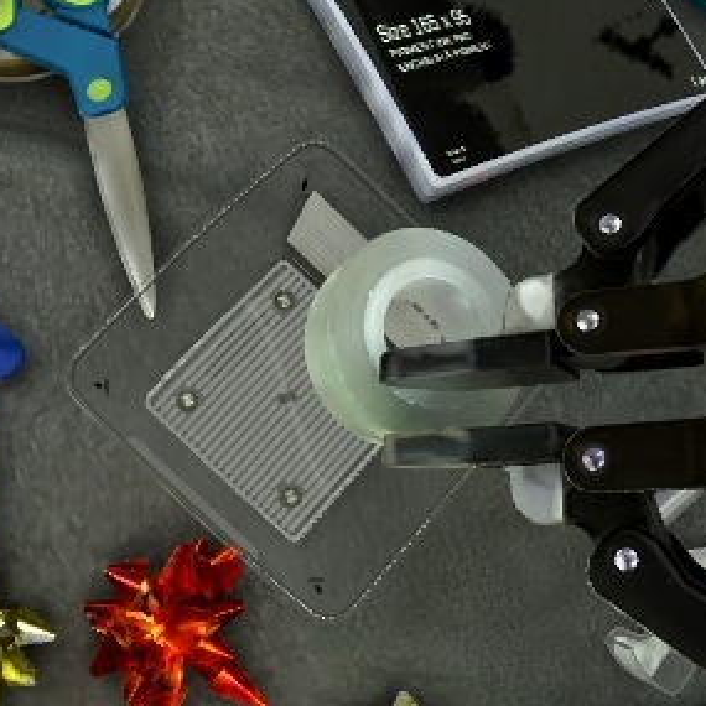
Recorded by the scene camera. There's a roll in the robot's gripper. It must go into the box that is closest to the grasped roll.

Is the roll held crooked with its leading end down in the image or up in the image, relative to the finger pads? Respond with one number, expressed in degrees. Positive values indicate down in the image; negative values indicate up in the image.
-1
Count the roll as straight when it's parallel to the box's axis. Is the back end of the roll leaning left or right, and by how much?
Right, 8°
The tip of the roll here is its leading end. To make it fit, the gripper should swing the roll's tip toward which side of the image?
Right
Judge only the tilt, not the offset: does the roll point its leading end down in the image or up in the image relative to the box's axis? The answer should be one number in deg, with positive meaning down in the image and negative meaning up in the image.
+2
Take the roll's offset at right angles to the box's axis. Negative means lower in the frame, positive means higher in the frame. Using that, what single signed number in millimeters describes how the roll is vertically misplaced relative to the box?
+5.6 mm
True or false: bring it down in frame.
True
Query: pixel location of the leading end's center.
(401, 348)
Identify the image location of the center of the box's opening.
(320, 369)
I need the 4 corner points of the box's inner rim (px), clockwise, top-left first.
(60, 376), (315, 134), (551, 368), (333, 627)
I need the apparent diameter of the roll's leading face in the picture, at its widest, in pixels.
201
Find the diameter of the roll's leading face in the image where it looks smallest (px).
180
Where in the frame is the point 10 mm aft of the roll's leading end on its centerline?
(418, 340)
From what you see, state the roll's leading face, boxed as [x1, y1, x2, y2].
[303, 252, 488, 448]
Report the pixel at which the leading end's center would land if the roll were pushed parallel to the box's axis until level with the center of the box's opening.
(396, 351)
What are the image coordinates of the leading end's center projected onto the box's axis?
(323, 366)
